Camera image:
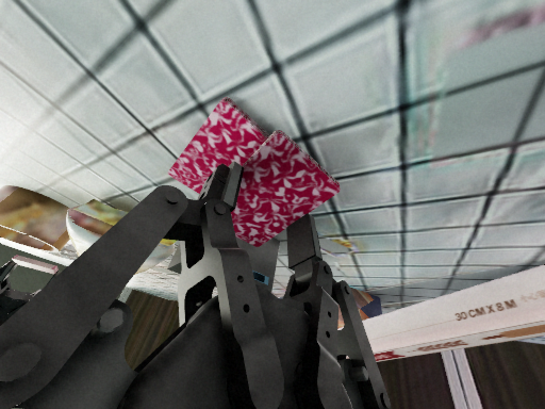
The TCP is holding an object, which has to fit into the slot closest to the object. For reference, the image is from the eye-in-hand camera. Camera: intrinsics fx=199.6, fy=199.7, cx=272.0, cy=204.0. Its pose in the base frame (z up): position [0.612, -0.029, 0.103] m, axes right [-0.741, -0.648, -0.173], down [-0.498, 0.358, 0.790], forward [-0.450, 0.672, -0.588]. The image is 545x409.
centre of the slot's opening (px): (239, 268)
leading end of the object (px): (229, 231)
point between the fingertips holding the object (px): (268, 201)
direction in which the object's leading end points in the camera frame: [-0.67, 0.54, 0.51]
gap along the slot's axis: 23 mm
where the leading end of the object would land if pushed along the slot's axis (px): (217, 238)
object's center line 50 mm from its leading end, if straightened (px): (268, 211)
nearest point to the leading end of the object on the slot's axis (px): (254, 264)
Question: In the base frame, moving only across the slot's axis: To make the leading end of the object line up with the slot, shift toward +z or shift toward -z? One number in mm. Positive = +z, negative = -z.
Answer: 17
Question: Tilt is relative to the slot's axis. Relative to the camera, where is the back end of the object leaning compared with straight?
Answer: Away from the camera
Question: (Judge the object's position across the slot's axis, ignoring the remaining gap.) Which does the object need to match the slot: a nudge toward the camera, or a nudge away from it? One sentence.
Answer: It needs a nudge away from the camera.
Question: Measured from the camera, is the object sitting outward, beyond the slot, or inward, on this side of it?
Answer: Inward
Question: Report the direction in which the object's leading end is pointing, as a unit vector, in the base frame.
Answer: [0.00, 0.97, 0.24]
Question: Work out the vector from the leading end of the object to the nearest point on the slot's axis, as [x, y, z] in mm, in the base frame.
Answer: [-30.4, 0.0, 16.8]
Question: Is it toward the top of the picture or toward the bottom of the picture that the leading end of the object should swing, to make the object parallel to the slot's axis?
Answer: up
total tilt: 13.7°
